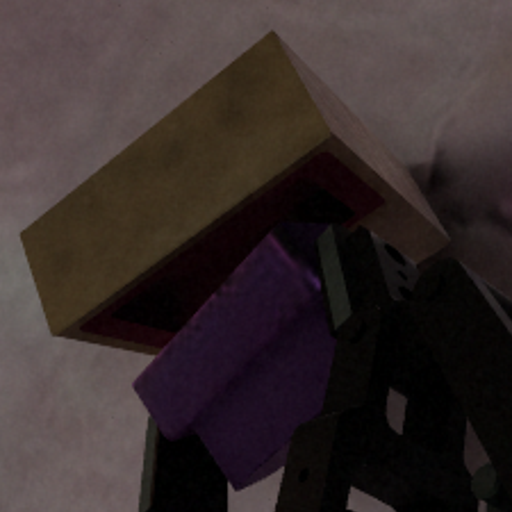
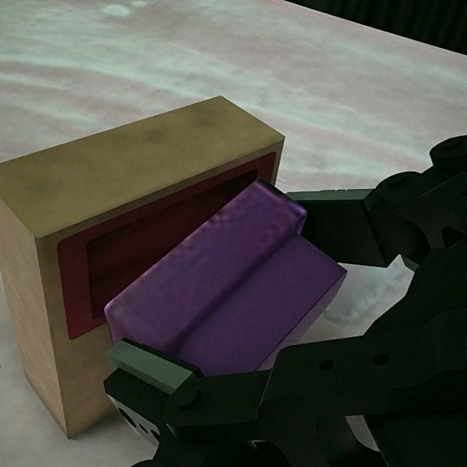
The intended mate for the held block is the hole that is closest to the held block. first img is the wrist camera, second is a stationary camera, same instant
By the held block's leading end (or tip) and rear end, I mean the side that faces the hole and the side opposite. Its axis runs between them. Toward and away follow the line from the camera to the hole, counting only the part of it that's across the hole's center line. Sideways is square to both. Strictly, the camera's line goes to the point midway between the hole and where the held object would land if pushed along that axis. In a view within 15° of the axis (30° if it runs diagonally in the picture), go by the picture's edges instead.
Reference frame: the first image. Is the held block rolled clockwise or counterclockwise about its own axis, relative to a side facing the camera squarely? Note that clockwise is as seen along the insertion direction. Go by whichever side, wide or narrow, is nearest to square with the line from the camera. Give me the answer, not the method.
Counterclockwise
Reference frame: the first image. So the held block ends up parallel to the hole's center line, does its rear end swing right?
No
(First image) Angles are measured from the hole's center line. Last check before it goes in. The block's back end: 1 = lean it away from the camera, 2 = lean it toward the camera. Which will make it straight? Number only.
2
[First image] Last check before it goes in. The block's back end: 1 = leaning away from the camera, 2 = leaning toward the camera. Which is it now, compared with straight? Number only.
1
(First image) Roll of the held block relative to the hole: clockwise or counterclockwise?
Counterclockwise
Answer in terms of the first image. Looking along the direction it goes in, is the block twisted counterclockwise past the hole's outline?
Yes.
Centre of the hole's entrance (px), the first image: x=235, y=264
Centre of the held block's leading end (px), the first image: x=234, y=305
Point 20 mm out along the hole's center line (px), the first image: x=264, y=327
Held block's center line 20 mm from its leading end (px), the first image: x=278, y=365
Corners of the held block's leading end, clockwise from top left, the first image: x=279, y=220, x=341, y=224, x=200, y=370, x=128, y=386
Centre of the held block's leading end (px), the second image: x=189, y=263
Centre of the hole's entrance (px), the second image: x=178, y=240
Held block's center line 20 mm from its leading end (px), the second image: x=238, y=304
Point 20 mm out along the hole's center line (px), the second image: x=219, y=277
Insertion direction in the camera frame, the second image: [-0.67, -0.55, 0.51]
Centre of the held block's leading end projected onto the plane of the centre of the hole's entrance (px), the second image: x=167, y=243
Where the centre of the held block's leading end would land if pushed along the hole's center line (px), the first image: x=220, y=272
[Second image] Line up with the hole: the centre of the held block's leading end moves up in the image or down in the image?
Up
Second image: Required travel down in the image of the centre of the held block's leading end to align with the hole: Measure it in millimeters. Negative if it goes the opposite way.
-3.0
